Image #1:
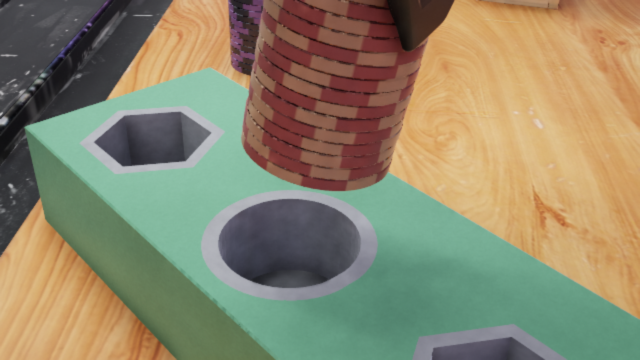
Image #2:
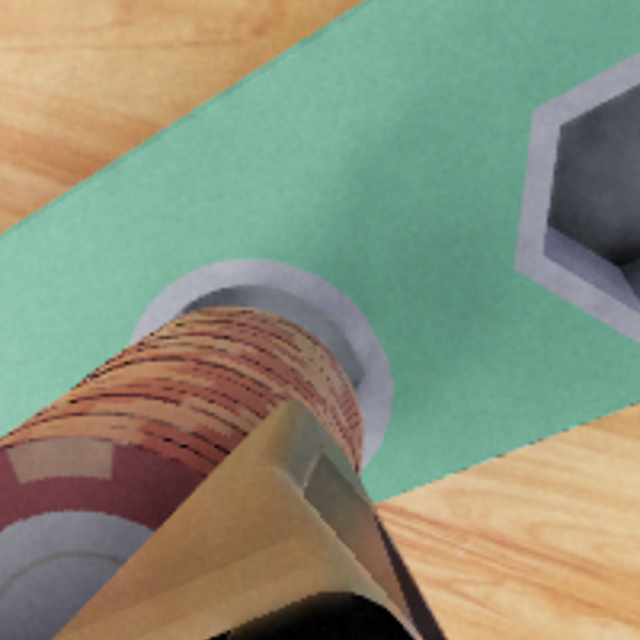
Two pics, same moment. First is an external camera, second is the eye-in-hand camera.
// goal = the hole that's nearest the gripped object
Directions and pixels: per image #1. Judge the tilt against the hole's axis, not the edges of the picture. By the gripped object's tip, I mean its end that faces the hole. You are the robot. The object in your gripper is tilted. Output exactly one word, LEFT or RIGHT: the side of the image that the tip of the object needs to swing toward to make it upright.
RIGHT
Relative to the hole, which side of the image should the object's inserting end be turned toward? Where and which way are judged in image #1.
Right
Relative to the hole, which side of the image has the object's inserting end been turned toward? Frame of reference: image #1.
Left
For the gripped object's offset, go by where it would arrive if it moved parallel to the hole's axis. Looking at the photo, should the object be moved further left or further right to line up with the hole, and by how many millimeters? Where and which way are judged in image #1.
Further left, 6.8 mm
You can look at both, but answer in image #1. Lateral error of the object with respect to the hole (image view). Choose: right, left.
Right
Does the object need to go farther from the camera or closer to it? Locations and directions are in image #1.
Farther from the camera, by 0.7 mm.
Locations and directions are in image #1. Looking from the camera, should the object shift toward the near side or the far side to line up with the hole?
Far side
